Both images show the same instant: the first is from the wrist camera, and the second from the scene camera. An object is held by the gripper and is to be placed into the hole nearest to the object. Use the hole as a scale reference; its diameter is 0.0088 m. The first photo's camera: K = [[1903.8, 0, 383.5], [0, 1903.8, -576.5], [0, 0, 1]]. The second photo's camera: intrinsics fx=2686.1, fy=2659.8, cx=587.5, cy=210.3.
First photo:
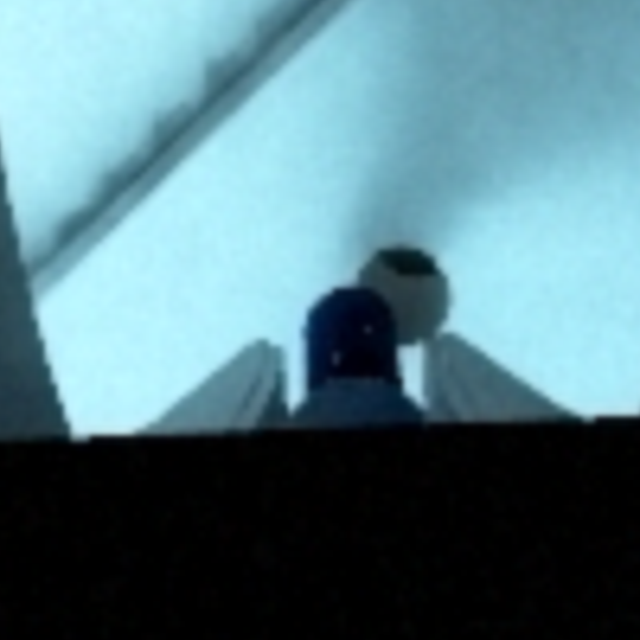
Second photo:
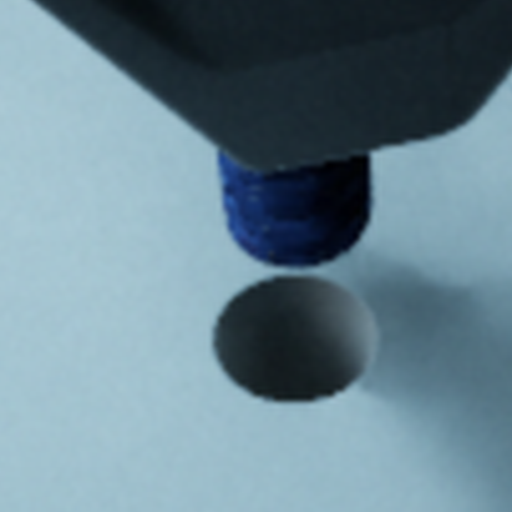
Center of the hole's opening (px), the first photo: [402, 296]
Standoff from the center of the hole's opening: 6.6 mm
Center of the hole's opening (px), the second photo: [295, 336]
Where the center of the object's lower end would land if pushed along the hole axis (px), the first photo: [358, 295]
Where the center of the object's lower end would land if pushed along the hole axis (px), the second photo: [301, 279]
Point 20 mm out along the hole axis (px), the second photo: [285, 102]
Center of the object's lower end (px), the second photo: [298, 207]
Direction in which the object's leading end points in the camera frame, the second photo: [-0.05, 0.53, 0.85]
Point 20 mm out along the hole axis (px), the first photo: [381, 408]
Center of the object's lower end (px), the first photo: [349, 329]
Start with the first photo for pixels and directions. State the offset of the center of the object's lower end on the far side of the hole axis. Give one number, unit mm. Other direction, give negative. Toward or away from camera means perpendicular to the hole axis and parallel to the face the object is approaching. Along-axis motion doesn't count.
0.9
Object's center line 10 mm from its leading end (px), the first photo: [352, 386]
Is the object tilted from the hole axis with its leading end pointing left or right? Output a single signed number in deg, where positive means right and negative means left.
-8
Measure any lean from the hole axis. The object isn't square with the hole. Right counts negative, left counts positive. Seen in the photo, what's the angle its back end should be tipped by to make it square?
8°
